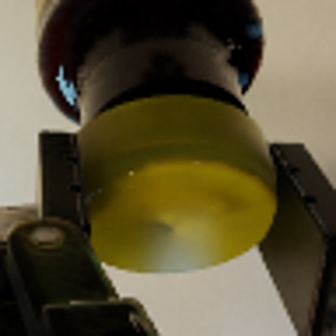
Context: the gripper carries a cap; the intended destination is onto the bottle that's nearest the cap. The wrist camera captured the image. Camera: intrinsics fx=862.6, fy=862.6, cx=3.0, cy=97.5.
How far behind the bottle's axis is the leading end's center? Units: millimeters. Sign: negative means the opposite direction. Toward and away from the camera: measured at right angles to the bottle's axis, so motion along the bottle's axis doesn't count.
2.9
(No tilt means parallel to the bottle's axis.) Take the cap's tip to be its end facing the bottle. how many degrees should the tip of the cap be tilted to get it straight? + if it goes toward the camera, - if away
-7°
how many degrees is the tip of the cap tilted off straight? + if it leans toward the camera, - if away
+7°
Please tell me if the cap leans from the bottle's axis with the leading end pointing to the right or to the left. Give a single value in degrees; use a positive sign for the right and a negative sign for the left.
2
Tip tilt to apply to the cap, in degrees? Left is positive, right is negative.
+2°
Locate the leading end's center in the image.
(163, 162)
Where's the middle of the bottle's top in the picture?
(167, 141)
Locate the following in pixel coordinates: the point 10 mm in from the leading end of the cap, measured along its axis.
(169, 204)
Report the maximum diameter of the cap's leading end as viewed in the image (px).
206 px
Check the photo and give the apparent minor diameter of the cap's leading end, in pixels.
122 px
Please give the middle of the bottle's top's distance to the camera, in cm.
17.3 cm
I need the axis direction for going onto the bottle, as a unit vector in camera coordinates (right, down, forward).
[0.00, -0.66, 0.75]
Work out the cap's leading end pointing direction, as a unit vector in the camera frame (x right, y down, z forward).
[0.01, -0.75, 0.66]
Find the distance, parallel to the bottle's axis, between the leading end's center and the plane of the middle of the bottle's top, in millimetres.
2.6 mm
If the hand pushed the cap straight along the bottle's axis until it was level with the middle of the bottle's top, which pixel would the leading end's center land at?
(161, 153)
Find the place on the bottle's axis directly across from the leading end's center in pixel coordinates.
(169, 150)
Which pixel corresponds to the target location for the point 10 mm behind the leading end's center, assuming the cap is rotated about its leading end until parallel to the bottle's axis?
(170, 200)
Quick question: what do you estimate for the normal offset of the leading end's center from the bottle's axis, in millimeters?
3.3 mm
